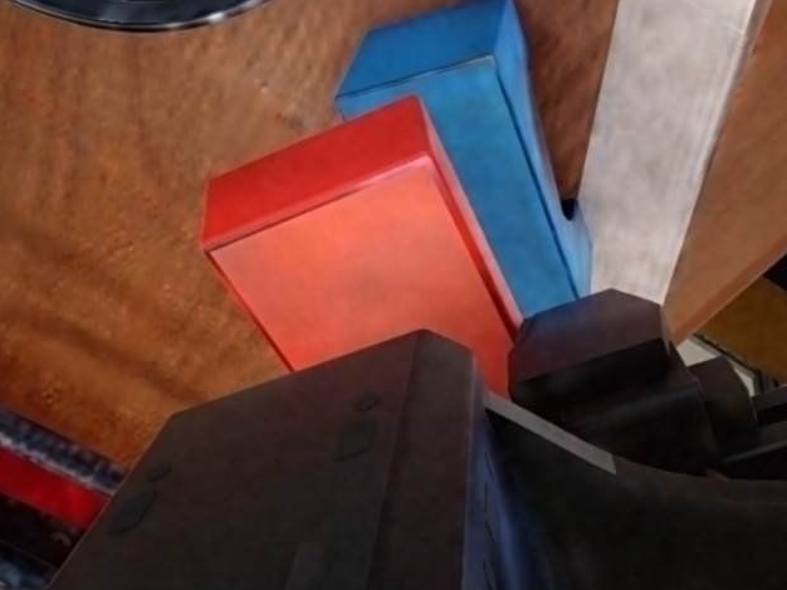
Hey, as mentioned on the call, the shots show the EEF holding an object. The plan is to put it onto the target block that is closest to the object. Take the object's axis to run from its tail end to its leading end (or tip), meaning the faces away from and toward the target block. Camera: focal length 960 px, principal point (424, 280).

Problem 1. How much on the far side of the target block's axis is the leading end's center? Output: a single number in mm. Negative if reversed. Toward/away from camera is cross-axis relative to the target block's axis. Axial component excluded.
-1
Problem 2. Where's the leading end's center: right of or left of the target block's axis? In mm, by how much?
Right, 1 mm
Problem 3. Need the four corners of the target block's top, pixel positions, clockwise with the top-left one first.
(329, 97), (494, 51), (592, 330), (449, 354)
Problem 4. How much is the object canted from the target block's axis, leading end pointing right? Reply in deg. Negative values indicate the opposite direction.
-16
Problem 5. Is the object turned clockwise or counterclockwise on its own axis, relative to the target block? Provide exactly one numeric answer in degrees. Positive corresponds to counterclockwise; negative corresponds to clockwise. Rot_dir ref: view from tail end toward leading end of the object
1
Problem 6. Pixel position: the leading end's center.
(440, 366)
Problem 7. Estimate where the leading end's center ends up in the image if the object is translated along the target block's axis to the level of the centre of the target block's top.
(472, 219)
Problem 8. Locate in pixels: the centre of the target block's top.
(469, 221)
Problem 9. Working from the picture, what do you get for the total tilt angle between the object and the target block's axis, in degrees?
16°
